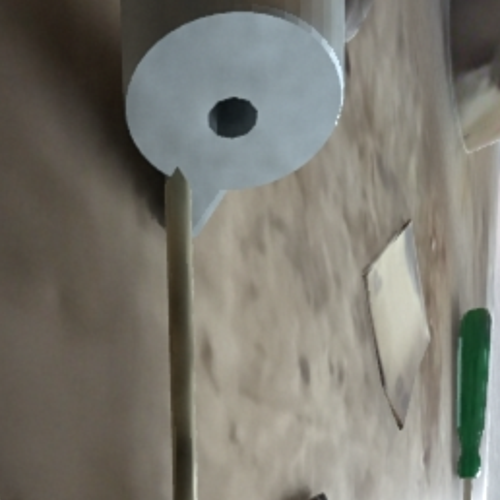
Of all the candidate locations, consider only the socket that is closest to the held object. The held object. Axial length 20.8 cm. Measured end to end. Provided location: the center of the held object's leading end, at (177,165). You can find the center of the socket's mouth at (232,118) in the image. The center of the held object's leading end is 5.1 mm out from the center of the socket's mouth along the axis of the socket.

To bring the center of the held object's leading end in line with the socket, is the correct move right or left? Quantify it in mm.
Right, 8.2 mm
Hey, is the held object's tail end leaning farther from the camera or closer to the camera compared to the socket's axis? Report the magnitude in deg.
Farther, 1.1°
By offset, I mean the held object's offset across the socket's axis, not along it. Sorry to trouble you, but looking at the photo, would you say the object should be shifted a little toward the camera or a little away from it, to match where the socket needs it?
toward
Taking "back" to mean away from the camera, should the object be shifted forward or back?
forward
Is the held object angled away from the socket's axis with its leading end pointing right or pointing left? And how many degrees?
0.0°
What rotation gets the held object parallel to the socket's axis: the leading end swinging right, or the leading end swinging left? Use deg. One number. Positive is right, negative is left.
0.0
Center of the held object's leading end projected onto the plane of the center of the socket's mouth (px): (176,129)
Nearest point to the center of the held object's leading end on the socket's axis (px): (233,156)
